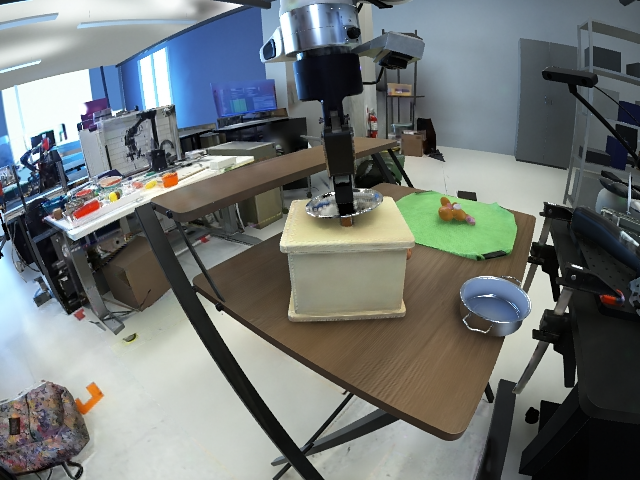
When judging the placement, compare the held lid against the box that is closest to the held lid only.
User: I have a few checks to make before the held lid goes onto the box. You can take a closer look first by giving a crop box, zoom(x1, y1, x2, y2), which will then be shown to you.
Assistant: zoom(250, 10, 530, 290)
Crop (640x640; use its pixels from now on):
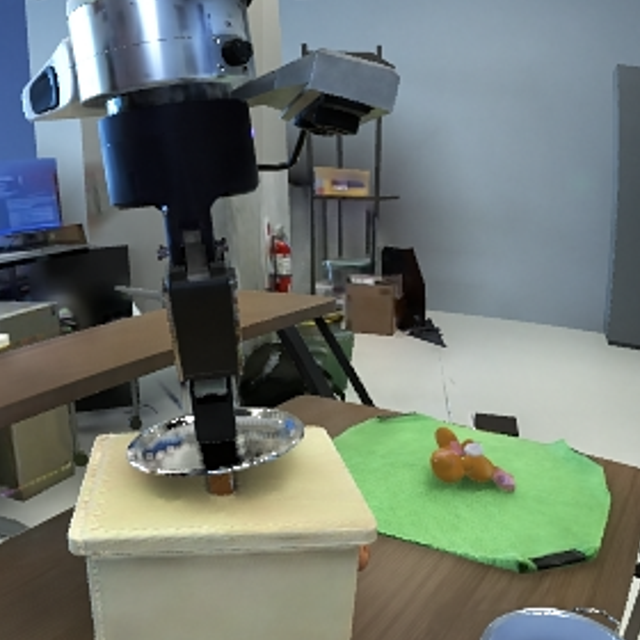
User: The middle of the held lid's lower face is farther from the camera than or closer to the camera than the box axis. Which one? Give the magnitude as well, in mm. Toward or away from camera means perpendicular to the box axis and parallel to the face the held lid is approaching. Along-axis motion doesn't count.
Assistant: Can't tell exactly from this view: somewhere between 3 mm closer and 11 mm farther. A closer look or another angle would help.
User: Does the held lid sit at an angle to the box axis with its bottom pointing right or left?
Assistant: right
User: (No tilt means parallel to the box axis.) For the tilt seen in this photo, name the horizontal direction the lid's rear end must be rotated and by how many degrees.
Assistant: Right, 7°
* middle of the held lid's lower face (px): (215, 442)
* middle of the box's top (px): (216, 472)
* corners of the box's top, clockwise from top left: (96, 434), (323, 425), (381, 527), (65, 539)
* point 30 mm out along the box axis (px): (215, 421)
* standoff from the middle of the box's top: 17 mm
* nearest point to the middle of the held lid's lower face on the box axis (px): (215, 443)
